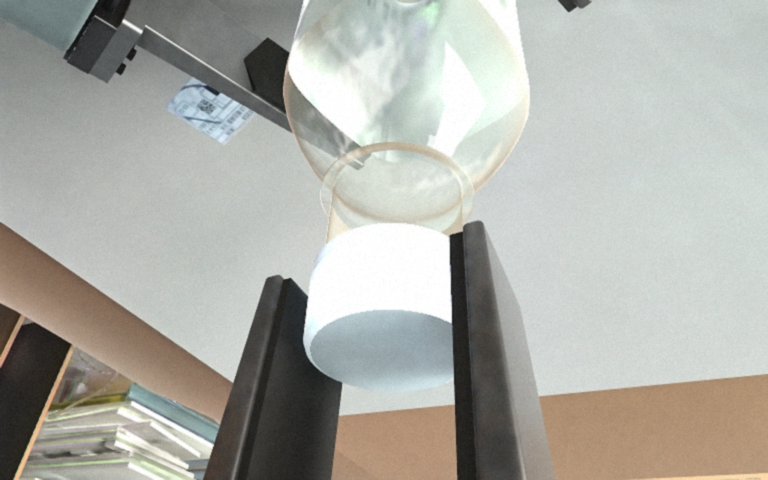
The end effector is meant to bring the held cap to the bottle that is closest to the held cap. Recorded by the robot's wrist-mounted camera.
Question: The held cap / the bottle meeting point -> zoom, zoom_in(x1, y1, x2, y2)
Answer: zoom_in(270, 170, 500, 400)
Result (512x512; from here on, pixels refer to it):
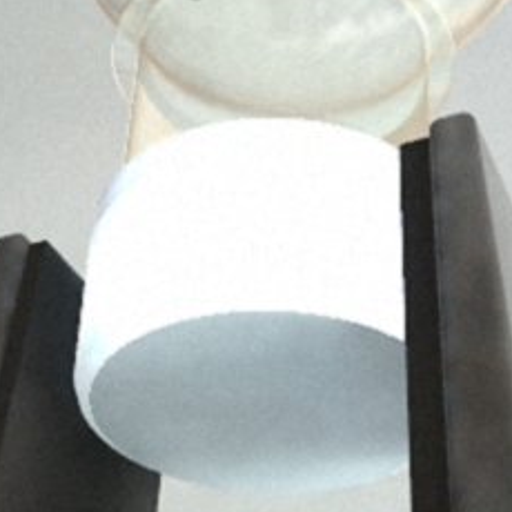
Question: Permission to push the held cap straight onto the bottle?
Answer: No. Tilt the held cap's tail end 3° further from the camera, pivoting on its leading end. Then slide it straight on.
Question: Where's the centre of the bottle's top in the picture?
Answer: [274, 210]
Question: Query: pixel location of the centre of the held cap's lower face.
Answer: [274, 237]
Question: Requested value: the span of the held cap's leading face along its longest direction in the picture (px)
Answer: 358 px
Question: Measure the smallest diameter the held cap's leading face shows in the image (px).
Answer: 217 px
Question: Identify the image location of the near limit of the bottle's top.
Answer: [279, 112]
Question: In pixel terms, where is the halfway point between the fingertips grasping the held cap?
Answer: [274, 277]
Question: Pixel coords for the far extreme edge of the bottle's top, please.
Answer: [269, 291]
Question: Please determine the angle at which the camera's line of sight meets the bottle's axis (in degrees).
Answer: 55°
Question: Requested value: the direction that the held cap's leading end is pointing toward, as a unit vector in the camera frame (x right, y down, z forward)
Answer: [0.03, -0.76, 0.65]
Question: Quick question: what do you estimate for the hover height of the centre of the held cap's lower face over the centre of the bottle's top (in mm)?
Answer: 3 mm
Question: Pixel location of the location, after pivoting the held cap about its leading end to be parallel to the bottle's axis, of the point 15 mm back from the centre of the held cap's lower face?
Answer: [266, 366]
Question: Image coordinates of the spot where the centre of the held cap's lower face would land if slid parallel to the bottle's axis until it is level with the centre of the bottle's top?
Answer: [275, 210]
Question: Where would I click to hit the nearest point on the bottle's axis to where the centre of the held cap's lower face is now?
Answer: [272, 237]
